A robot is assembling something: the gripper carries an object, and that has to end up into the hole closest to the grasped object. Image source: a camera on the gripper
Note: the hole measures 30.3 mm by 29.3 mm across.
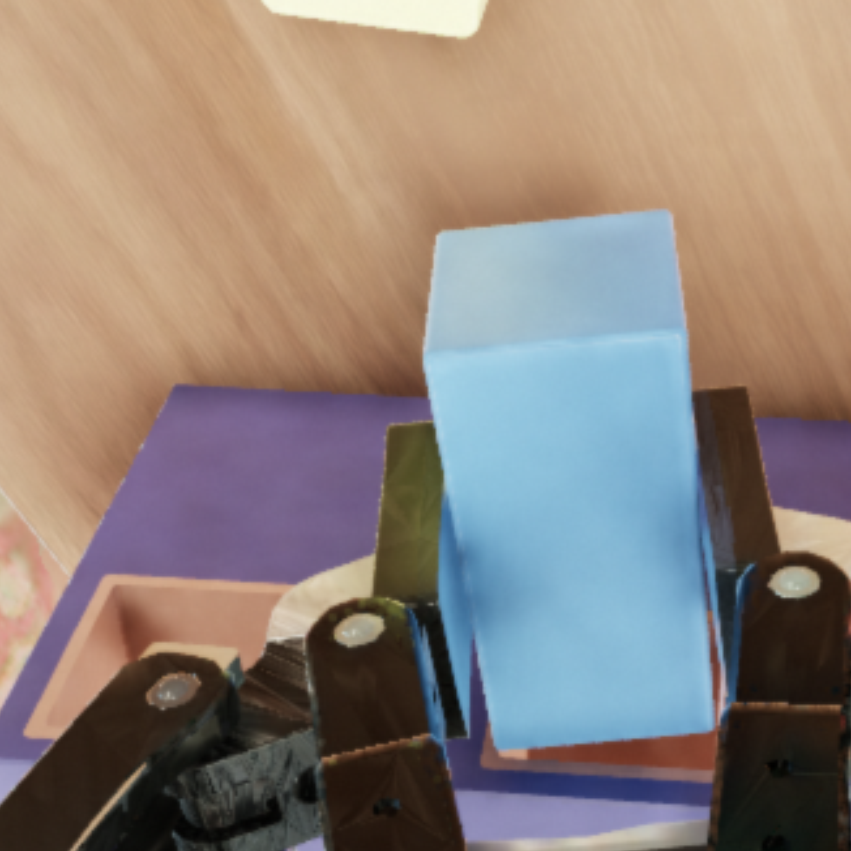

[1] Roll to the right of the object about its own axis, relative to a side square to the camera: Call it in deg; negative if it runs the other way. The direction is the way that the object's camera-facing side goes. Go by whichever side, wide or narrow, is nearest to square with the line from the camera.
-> -3.4

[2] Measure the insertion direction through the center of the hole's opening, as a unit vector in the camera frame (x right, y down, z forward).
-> [-0.01, 0.79, 0.61]

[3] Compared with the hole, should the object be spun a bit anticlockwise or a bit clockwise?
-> clockwise

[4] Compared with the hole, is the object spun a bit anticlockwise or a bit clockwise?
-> anticlockwise

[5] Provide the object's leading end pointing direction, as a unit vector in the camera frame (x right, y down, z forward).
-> [0.09, 0.79, 0.61]

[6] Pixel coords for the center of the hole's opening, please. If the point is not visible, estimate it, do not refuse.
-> (617, 685)

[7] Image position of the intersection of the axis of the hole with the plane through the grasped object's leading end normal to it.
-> (617, 666)

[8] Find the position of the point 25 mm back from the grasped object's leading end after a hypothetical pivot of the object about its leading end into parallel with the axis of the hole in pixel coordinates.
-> (604, 520)

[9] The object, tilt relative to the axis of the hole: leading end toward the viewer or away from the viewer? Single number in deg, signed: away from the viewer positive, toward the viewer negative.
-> 0.4

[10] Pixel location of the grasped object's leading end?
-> (602, 668)

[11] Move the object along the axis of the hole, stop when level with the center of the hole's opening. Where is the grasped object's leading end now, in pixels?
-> (601, 687)

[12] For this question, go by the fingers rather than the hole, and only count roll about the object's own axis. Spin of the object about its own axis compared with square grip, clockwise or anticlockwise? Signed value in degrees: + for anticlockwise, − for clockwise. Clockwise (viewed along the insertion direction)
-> -1.3
